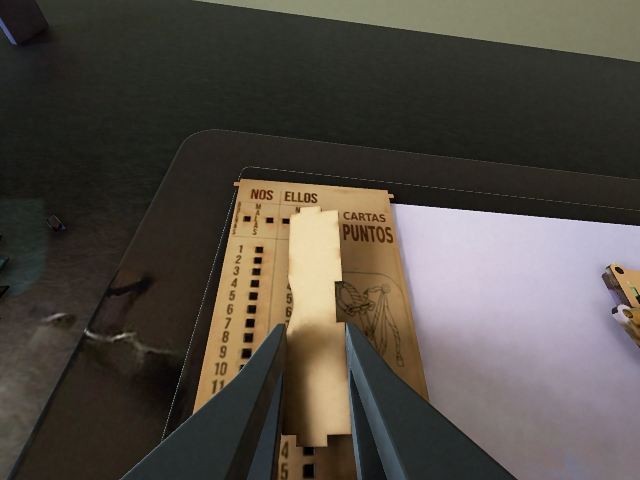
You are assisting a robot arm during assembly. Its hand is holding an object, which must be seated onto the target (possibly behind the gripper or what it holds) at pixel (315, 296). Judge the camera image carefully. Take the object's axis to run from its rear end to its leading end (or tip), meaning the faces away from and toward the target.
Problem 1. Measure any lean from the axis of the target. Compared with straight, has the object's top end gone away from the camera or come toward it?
Toward
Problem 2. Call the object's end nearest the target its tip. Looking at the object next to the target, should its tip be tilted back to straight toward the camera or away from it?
Its tip should be tilted back toward the camera.
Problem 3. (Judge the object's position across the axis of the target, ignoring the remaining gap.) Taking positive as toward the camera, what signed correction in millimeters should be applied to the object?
-8.9 mm
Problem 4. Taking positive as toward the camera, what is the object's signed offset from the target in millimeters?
+8.9 mm
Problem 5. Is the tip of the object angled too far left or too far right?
Too far right
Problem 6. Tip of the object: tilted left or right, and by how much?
Right by 12°
